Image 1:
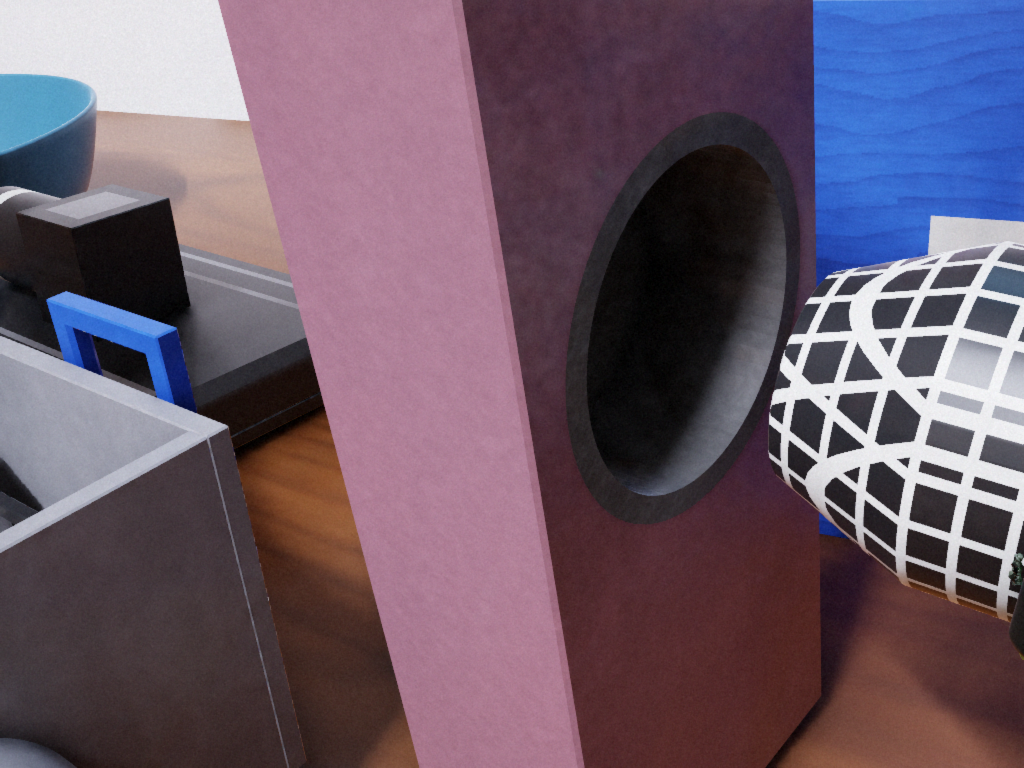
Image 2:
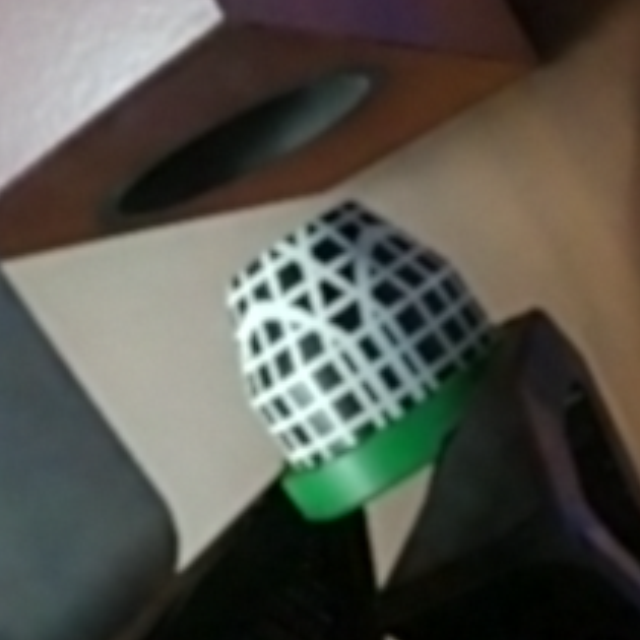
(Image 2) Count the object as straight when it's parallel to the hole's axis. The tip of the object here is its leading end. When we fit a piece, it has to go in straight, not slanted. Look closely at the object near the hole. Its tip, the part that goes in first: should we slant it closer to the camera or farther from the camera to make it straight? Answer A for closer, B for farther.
B
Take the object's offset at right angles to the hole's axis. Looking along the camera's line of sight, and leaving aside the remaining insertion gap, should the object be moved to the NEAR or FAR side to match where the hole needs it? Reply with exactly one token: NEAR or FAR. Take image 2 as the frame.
NEAR
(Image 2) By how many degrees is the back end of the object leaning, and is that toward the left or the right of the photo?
8°, toward the right.
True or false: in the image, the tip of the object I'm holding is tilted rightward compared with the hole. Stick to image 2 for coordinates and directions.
False
